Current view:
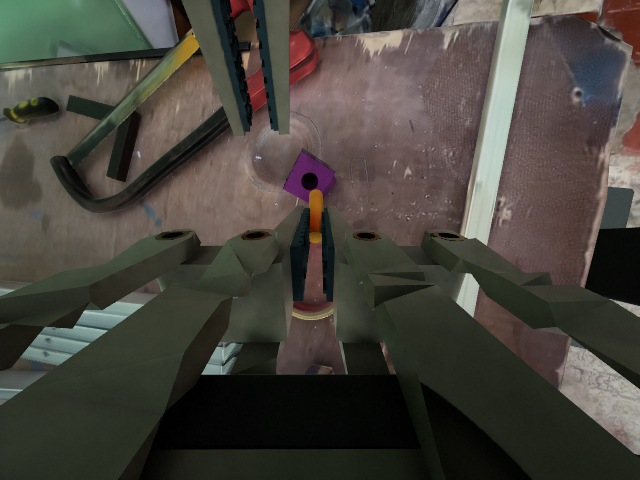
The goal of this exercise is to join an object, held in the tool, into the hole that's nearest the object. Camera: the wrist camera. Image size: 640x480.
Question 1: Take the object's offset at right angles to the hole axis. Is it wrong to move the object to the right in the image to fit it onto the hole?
Yes
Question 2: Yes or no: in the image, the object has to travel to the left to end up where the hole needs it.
Yes
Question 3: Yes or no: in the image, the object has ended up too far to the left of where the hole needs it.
No
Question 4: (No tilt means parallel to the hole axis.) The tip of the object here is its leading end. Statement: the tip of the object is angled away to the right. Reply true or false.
true
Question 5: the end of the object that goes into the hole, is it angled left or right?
right
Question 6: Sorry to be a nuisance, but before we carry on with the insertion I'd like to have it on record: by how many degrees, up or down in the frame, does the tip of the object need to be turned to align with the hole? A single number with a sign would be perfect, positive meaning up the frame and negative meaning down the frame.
-15°
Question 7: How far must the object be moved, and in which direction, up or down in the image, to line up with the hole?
4 mm up
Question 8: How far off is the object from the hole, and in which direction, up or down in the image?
4 mm down
